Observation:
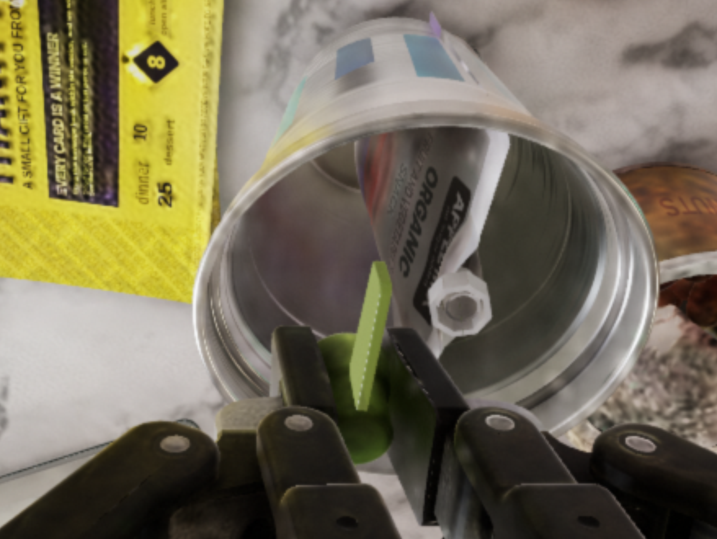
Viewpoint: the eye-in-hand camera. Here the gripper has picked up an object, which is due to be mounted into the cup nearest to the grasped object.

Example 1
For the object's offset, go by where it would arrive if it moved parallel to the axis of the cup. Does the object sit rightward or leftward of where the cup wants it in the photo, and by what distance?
Leftward, 15.4 mm

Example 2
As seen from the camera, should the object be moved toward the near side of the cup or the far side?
far

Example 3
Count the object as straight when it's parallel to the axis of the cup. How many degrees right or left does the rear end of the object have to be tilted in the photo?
6° left.
